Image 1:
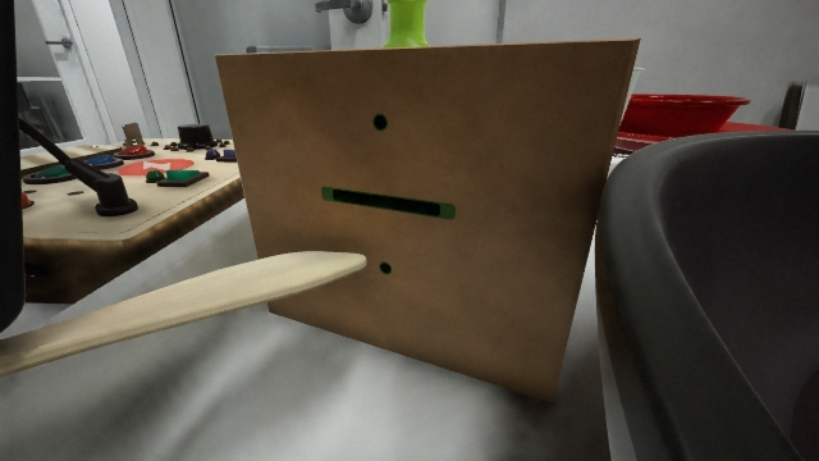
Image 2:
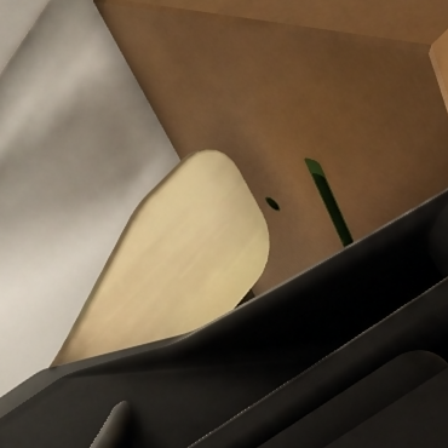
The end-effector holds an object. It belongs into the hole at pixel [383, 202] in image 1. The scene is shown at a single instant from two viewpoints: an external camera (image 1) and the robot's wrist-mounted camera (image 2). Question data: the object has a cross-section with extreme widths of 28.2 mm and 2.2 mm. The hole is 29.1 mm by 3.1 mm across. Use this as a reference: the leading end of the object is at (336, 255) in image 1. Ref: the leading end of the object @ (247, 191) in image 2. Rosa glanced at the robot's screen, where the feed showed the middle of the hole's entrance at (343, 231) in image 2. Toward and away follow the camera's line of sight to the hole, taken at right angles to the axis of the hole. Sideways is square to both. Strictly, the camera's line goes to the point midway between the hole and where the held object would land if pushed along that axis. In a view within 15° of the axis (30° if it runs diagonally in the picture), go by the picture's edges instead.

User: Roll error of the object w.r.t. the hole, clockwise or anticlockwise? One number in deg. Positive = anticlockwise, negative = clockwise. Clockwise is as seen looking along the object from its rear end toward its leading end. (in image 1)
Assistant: 11

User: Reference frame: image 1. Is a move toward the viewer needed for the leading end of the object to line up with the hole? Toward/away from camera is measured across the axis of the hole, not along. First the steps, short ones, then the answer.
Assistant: Image 1: leading end at (336, 255), hole at (383, 202)
Image 2: leading end at (247, 191), hole at (343, 231)
Let g be the gap along the axis, d the offset away from image 1's camera, and s the offset downward in image 1
s ≈ 4.0 mm
In image 1 it looks 17.5 mm out along the axis: 0.55 g + 0.83 d - 0.04 s = 17.5
In image 2 it looks 6.3 mm out along the axis: 0.91 g - 0.06 d + 0.41 s = 6.3
Solving: g = 6.3 mm, d = 17.1 mm
Final answer: Yes

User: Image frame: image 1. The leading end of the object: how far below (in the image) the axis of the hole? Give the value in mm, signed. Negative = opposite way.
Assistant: 4.0
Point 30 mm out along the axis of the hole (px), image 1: (301, 256)
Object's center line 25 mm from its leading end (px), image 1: (248, 282)
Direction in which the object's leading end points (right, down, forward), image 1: [0.50, -0.14, 0.86]
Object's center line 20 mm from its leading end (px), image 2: (186, 259)
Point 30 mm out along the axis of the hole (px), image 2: (232, 345)
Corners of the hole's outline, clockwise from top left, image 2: (311, 171), (323, 176), (372, 287), (360, 281)
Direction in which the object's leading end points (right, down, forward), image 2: [0.64, -0.58, 0.51]
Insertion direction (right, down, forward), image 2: [0.72, -0.64, 0.27]
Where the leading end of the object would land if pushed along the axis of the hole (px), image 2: (269, 170)
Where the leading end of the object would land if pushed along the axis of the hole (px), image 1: (349, 245)

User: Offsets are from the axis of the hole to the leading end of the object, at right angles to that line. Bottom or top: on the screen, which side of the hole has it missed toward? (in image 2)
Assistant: top

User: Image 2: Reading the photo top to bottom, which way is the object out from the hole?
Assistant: Toward the top
